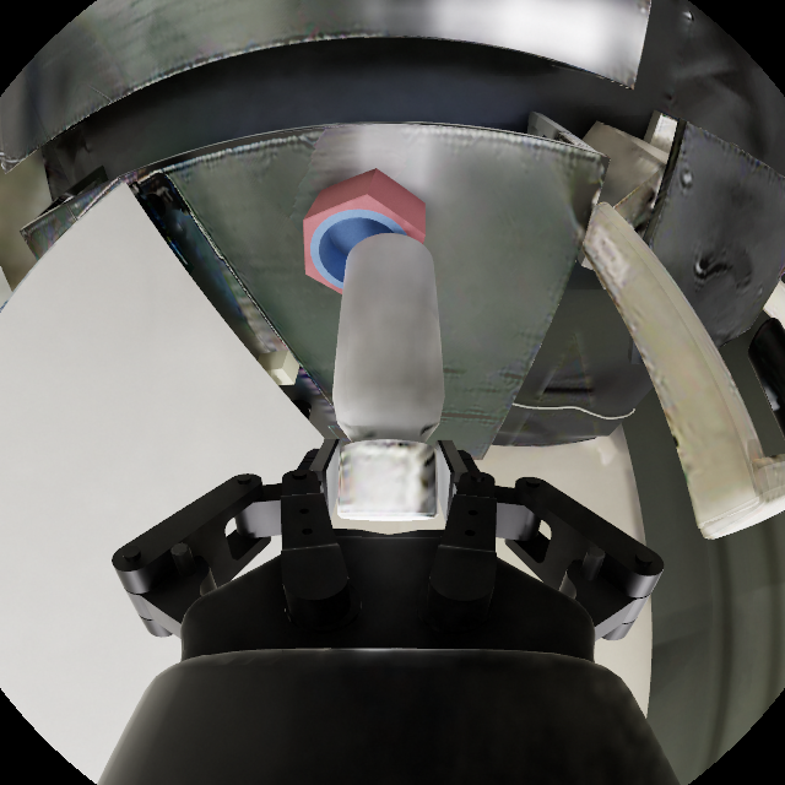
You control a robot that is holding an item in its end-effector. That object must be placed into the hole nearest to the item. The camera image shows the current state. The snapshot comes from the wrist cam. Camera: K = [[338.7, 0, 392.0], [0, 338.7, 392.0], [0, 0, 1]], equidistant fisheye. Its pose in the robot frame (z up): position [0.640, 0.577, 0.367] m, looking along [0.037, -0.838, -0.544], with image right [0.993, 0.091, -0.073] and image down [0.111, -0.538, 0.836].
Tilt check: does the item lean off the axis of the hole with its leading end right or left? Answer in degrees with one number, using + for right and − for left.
-6
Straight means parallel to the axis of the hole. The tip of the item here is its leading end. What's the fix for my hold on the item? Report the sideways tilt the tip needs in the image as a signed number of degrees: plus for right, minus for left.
6°
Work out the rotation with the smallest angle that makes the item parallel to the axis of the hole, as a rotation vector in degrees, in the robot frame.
[-9, -5, 0]
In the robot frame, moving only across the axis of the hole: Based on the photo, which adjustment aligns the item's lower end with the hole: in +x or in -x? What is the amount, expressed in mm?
19.4 mm -x
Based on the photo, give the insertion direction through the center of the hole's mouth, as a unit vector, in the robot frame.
[0.00, 0.00, -1.00]
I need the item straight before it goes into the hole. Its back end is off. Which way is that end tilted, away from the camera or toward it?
Away from the camera.
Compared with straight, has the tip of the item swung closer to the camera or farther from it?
closer
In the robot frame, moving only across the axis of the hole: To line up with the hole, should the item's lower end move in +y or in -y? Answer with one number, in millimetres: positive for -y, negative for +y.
1.5
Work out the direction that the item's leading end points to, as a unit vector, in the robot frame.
[-0.08, 0.15, -0.98]
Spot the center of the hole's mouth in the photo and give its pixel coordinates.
(360, 254)
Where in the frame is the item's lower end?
(389, 263)
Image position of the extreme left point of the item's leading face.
(348, 258)
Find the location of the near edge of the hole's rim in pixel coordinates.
(367, 218)
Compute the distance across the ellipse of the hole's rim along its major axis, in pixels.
86
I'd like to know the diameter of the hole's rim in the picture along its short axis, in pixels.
69
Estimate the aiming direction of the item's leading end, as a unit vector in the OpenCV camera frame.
[0.00, -0.91, 0.41]
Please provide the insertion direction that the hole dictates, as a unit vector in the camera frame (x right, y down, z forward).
[0.07, -0.84, 0.54]
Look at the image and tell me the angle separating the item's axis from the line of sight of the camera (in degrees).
44
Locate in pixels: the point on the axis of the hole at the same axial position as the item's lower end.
(358, 262)
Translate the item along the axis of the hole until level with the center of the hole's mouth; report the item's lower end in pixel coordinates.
(390, 255)
